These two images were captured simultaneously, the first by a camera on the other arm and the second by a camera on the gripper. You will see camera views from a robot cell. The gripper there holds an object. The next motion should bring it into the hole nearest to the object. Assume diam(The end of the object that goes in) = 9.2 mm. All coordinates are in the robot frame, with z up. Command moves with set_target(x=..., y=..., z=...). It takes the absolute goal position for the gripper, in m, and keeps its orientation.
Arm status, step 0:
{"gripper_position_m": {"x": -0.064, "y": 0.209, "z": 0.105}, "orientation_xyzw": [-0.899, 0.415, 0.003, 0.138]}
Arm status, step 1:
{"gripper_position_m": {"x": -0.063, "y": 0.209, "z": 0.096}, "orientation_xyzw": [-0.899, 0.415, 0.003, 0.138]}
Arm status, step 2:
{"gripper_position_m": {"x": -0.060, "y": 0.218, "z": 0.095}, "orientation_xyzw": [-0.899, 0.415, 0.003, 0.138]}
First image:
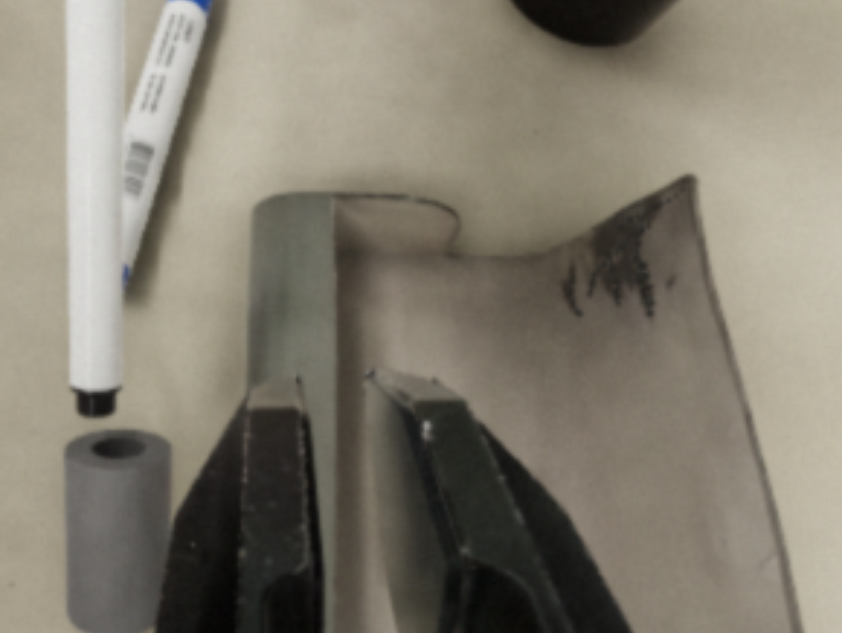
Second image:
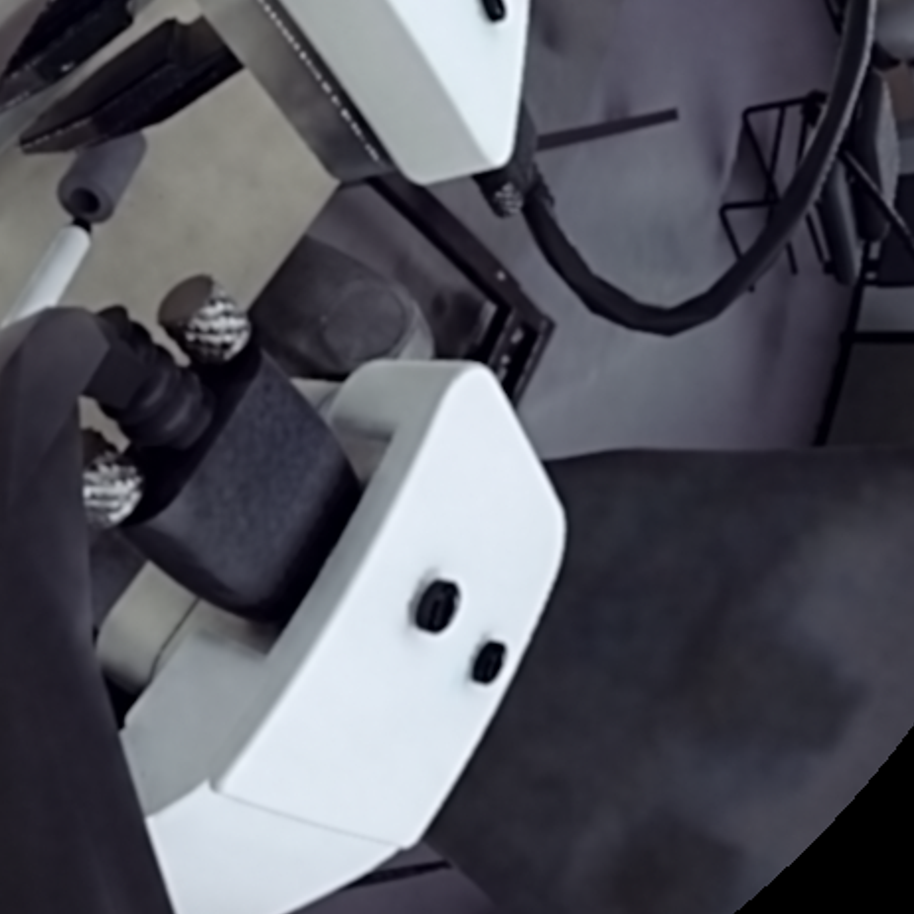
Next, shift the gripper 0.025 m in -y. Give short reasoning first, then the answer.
Now at {"x": -0.060, "y": 0.218, "z": 0.095}
Move by {"x": 0.000, "y": -0.025, "z": 0.000}
x: -0.060 + 0.000 = -0.060
y: 0.218 - 0.025 = 0.193
z: 0.095 + 0.000 = 0.095
So: set_target(x=-0.060, y=0.193, z=0.095)

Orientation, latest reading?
[-0.899, 0.415, 0.003, 0.138]
